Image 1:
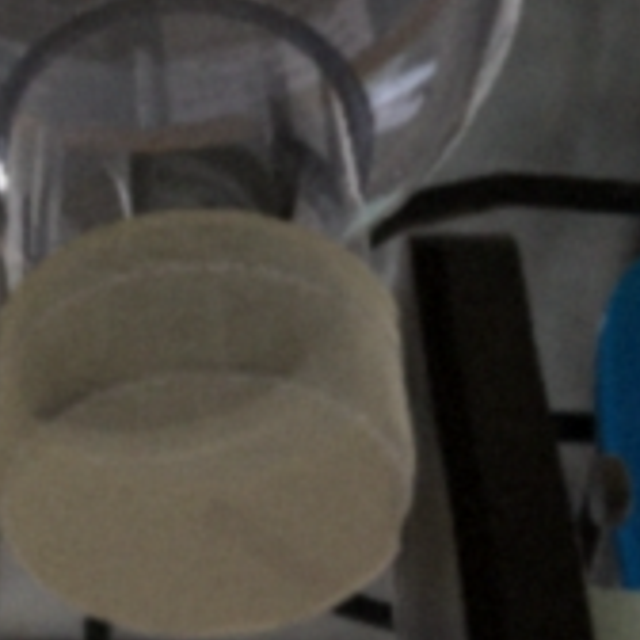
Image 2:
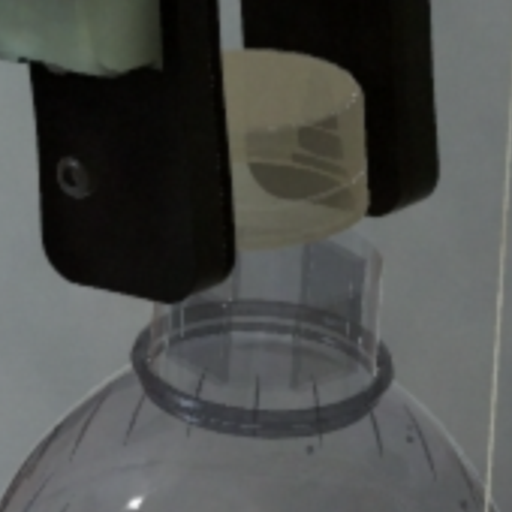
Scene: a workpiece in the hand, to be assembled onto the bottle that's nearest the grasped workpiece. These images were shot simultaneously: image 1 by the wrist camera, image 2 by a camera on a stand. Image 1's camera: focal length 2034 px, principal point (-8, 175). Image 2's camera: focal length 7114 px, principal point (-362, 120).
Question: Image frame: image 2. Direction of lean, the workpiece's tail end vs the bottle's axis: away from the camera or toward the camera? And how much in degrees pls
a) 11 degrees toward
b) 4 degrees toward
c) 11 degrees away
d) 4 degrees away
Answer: d
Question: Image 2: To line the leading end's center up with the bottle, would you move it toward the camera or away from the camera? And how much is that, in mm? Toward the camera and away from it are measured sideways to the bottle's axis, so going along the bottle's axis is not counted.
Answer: Toward, 2.2 mm
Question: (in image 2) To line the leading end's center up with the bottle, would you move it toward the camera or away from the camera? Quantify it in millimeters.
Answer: Toward, 2.2 mm
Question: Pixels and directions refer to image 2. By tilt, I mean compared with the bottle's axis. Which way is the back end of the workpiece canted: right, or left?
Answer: It's canted left.
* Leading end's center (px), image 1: (196, 360)
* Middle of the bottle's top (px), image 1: (185, 252)
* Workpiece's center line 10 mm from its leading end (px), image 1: (202, 475)
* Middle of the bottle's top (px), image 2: (268, 269)
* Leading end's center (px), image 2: (240, 203)
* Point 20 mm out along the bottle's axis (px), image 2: (279, 101)
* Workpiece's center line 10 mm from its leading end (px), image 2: (239, 117)
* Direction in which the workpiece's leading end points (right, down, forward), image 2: [0.04, 0.94, 0.35]
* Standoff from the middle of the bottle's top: 6.5 mm
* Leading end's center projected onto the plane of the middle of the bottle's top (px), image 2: (236, 258)
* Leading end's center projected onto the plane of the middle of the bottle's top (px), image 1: (191, 299)
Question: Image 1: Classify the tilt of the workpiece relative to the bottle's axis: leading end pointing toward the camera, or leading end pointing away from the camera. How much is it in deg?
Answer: Toward, 5 degrees
